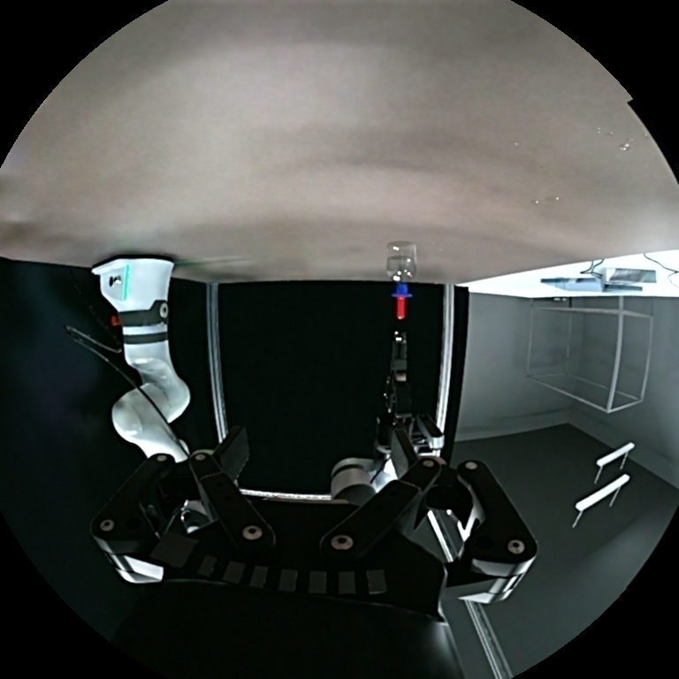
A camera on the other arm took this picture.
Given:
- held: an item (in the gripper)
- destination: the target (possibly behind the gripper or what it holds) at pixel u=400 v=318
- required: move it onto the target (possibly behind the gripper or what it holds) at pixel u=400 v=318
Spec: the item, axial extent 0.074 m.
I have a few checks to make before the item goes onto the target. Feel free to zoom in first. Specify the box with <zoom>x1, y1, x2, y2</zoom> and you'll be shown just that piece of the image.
<zoom>350, 300, 450, 400</zoom>
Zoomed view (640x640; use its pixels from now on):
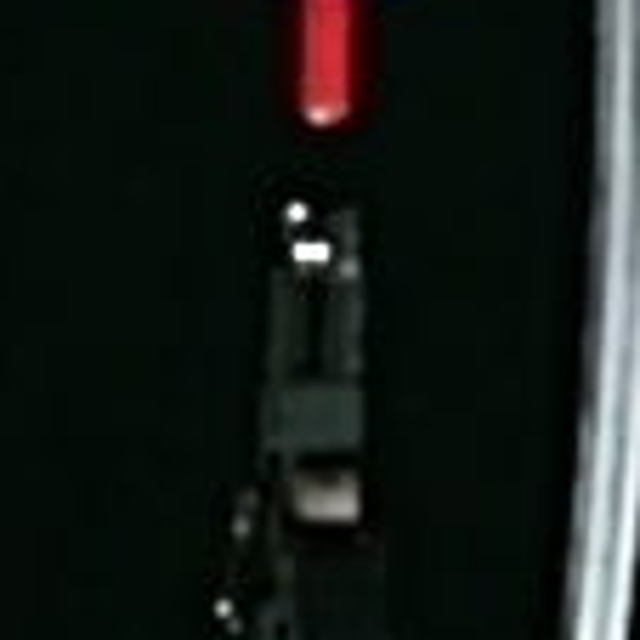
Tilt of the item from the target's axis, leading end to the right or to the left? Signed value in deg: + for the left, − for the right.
0
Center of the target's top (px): x=324, y=119
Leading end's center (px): x=320, y=210
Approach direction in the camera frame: [0.01, -0.99, -0.11]
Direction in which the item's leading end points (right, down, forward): [0.01, -0.99, -0.11]
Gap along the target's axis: 2.72 cm
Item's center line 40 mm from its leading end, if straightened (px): x=315, y=341
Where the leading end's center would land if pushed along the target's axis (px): x=322, y=119
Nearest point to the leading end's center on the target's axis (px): x=322, y=209
